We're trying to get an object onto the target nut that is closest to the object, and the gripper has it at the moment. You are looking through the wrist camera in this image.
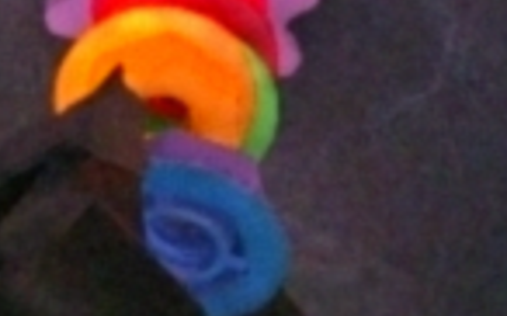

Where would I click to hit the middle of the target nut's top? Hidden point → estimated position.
x=159, y=132

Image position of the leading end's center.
x=189, y=193

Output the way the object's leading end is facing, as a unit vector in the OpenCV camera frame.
[0.18, -0.62, 0.76]

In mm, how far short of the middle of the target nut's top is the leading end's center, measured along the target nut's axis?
9 mm

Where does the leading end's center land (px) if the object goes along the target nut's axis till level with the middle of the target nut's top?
x=184, y=163

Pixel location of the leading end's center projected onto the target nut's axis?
x=163, y=161

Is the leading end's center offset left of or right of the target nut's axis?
right

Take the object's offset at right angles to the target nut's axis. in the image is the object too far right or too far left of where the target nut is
too far right

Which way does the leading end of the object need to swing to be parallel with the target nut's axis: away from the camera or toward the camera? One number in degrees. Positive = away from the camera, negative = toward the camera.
10

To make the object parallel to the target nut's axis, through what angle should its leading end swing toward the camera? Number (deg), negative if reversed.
-10

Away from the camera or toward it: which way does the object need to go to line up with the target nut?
toward

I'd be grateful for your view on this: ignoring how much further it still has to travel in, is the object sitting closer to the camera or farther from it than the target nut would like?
farther

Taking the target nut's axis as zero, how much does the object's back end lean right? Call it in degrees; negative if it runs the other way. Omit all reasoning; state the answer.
-15
